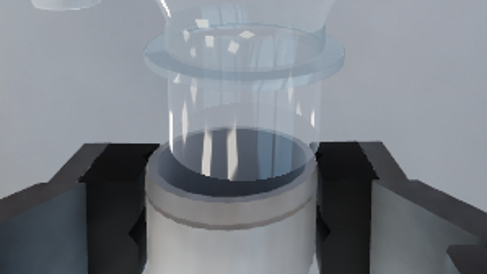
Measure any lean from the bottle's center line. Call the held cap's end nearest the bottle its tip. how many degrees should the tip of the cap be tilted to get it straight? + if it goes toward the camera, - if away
+7°

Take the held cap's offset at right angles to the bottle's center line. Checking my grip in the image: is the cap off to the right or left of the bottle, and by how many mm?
Left, 2.1 mm

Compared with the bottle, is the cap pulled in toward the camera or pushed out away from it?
Pushed out

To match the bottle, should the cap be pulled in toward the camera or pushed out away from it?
Pulled in

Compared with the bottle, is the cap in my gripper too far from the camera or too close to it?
It's too far from the camera.
